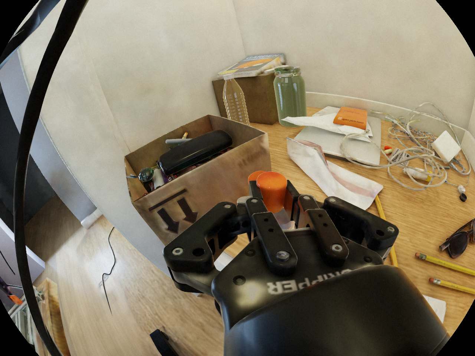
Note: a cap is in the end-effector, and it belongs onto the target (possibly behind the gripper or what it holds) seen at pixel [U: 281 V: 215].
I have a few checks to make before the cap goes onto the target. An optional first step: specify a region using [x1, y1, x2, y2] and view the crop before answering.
[240, 160, 340, 260]
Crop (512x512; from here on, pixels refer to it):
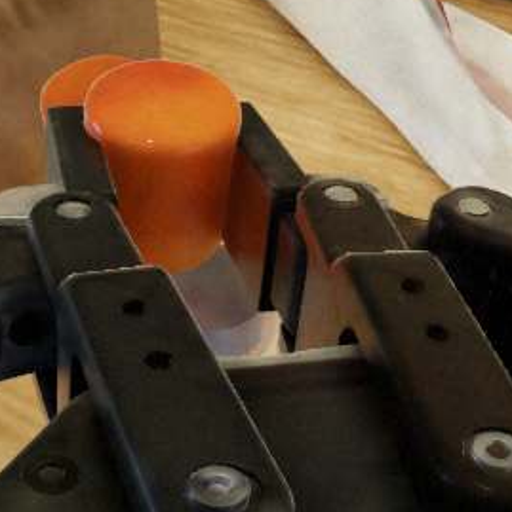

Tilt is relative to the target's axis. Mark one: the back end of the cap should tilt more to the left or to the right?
left

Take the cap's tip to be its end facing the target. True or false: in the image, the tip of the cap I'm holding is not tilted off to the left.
False

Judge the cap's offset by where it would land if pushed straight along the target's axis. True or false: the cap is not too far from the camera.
False

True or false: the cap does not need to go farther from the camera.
True

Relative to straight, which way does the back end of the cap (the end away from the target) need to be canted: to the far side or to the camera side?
Camera side

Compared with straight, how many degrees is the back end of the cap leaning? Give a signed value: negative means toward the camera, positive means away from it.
+5°
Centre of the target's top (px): x=214, y=285
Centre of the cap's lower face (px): x=151, y=224
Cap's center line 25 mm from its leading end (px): x=164, y=112
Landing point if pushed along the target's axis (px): x=158, y=282
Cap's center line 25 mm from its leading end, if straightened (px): x=137, y=121
